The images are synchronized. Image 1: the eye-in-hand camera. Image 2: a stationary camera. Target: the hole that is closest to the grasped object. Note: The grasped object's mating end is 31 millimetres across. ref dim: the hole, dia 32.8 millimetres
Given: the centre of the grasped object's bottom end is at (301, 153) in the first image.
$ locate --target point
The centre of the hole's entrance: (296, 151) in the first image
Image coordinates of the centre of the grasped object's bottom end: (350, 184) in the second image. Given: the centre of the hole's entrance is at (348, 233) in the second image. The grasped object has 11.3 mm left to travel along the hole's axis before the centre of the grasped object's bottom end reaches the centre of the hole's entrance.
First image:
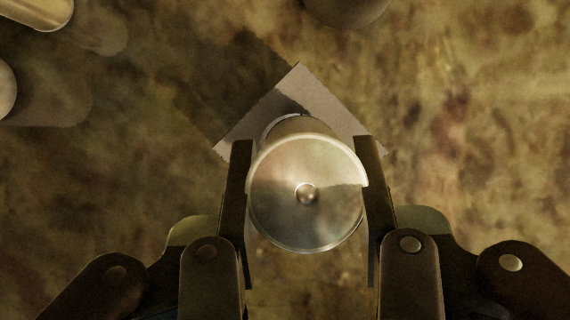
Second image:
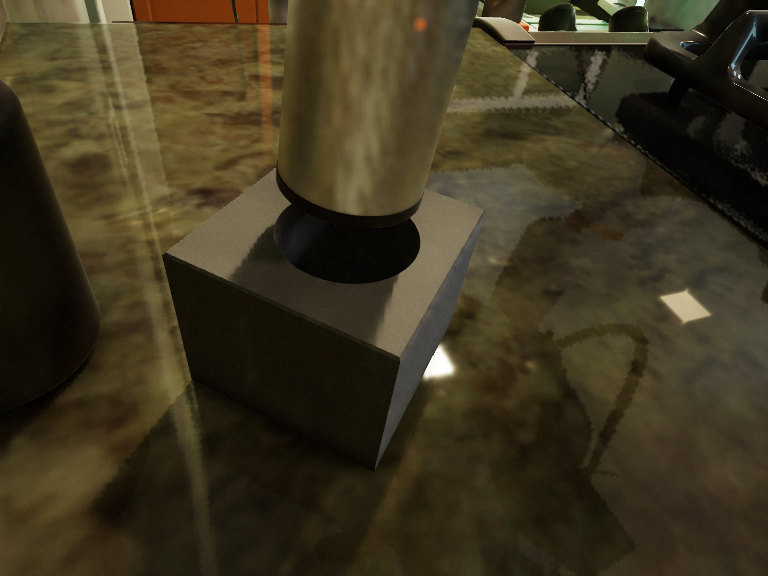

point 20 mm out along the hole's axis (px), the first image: (296, 153)
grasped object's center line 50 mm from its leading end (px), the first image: (303, 173)
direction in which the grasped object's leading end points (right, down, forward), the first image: [0.02, -0.14, 0.99]
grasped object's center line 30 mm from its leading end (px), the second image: (376, 35)
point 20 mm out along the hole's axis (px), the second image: (355, 153)
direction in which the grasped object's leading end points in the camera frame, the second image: [-0.20, 0.72, 0.66]
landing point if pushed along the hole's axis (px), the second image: (346, 227)
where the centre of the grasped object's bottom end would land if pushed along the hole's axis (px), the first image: (301, 152)

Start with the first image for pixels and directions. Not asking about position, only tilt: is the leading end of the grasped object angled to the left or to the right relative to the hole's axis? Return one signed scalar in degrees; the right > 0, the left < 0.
0

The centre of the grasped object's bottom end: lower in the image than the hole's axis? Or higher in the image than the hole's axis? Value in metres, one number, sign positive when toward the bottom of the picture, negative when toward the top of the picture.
+0.0002

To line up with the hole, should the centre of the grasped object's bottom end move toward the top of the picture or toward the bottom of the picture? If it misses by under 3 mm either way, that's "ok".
ok

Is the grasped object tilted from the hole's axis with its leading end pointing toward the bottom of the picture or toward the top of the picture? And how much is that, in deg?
up, 5°

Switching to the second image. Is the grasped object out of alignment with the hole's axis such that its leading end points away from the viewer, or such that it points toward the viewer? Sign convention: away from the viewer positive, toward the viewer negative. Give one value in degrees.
-2

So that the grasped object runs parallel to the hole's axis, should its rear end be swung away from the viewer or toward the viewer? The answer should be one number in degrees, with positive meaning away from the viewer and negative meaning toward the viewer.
-2

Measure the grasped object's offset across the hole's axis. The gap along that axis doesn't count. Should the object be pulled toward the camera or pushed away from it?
pulled

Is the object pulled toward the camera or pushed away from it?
pushed
